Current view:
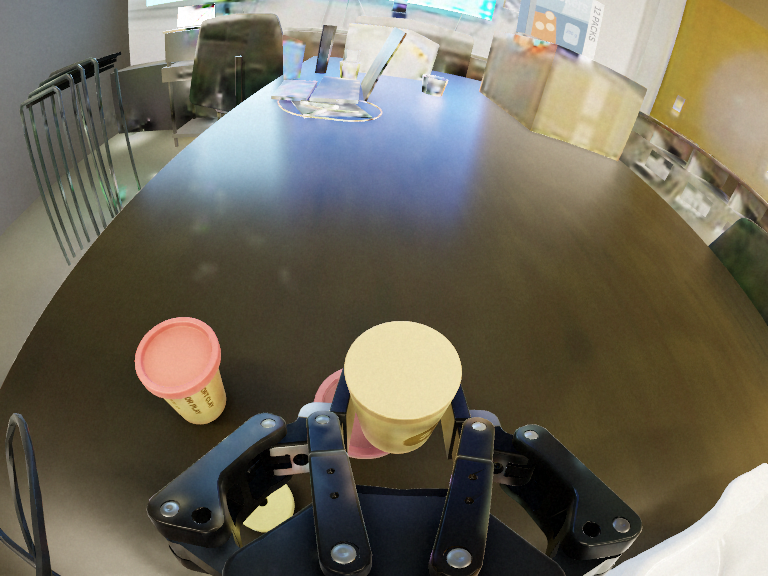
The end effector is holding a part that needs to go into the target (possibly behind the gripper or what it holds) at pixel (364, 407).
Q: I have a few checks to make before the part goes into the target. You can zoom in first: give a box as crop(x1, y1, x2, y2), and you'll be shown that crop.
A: crop(290, 300, 530, 540)
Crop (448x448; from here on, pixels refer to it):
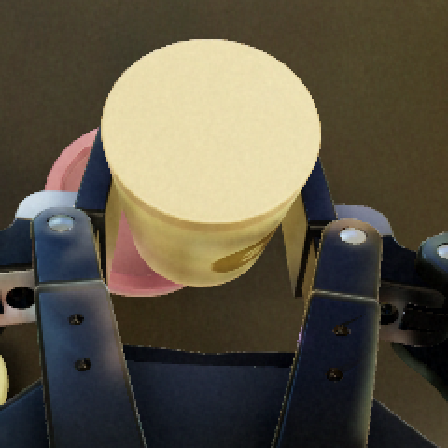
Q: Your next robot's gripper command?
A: Swing the part's rear end 7° to the right and 2° further from the camera, pivoting on its leading end. Shift the part 18.0 mm to the left and 3.3 mm further from the camera. Then slide it straight in.
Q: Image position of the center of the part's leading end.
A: (199, 224)
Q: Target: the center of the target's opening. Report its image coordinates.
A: (139, 200)
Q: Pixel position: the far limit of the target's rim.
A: (163, 137)
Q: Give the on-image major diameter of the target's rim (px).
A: 159
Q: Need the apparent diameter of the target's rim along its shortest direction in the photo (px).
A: 141
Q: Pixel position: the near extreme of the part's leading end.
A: (180, 285)
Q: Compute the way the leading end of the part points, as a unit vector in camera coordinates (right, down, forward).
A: [-0.02, 0.72, 0.70]
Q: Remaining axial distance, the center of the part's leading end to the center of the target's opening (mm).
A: 4.3 mm
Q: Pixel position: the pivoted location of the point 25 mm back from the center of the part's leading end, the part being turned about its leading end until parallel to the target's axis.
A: (218, 183)
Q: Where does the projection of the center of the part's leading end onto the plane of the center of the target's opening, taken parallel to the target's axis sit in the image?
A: (196, 230)
